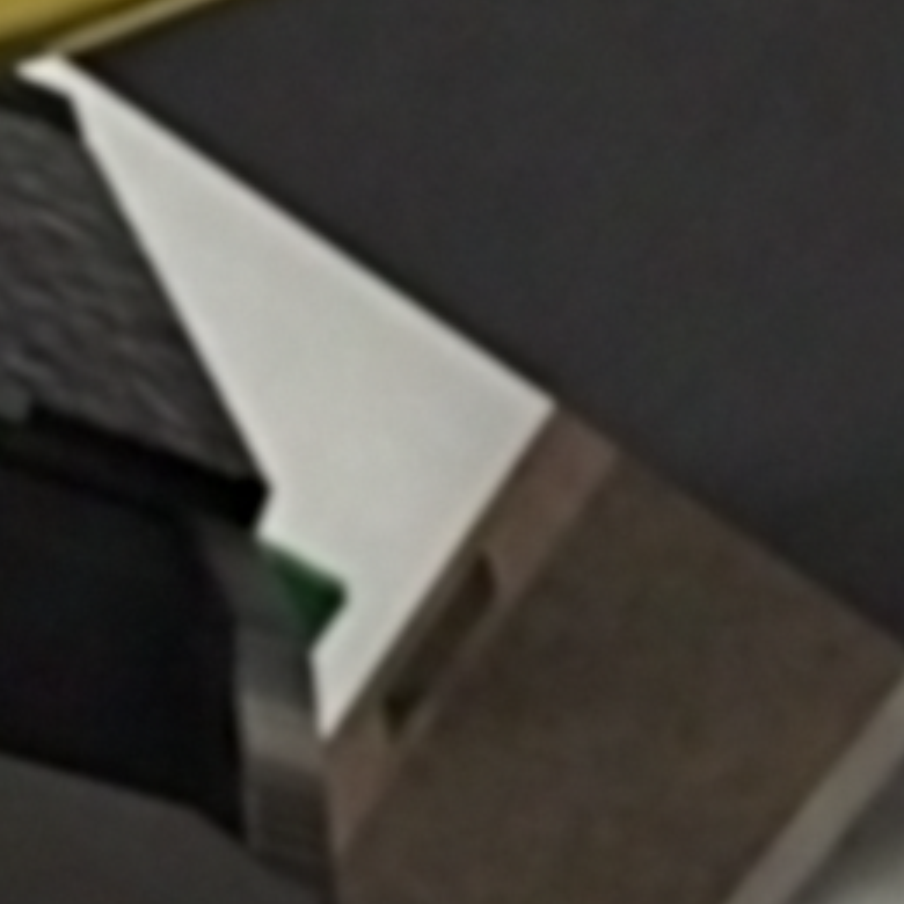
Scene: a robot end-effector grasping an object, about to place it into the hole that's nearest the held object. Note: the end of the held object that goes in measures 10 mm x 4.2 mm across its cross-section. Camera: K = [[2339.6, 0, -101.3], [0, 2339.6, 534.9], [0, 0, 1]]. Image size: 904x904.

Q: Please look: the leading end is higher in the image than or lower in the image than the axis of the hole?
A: lower

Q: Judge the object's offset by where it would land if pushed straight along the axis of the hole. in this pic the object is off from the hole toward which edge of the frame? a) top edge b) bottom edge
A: b

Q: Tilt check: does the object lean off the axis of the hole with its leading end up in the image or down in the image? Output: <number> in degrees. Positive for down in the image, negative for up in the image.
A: -1

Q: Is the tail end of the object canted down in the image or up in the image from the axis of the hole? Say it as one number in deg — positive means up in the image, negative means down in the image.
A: -1

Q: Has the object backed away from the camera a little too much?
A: Yes

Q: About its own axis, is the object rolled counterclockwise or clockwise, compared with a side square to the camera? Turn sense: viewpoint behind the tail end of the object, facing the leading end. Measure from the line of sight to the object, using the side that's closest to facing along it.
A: clockwise

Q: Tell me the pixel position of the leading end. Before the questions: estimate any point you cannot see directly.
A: (315, 643)

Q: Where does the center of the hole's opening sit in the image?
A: (437, 647)

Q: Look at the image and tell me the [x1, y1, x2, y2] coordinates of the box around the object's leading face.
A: [279, 585, 352, 700]

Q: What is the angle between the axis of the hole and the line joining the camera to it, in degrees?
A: 72 degrees

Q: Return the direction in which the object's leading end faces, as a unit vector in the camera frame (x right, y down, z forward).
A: [0.89, 0.45, 0.09]

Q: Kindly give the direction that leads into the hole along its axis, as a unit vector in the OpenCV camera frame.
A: [0.88, 0.47, 0.09]

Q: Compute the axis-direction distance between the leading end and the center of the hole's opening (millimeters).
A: 6.5 mm

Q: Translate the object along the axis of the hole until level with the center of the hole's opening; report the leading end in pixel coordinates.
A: (392, 684)

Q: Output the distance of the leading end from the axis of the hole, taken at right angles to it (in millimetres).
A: 6.4 mm
